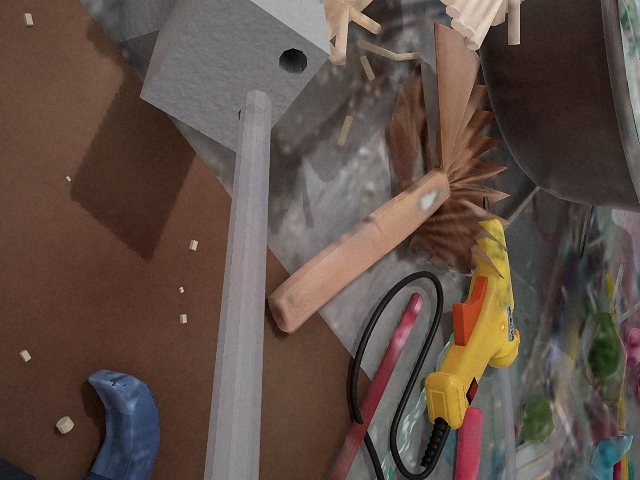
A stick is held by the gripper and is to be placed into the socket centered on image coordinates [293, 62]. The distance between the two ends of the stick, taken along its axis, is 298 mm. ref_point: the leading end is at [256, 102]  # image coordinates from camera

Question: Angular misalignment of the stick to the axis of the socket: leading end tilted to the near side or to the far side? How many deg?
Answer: Near side, 0.2°
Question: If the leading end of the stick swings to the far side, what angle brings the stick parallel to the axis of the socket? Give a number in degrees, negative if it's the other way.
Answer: 0.2
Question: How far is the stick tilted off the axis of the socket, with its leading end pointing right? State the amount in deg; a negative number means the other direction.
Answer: 0.9
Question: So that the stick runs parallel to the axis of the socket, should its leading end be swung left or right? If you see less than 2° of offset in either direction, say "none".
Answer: none
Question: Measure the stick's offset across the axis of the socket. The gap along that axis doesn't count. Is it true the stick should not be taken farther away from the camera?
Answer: No
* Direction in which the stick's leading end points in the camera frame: [-0.04, -0.65, 0.76]
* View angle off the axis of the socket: 26.0°
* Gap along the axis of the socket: 3.0 cm
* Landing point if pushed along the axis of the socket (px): [258, 46]
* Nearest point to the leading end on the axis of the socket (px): [295, 119]
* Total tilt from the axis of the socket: 0.9°
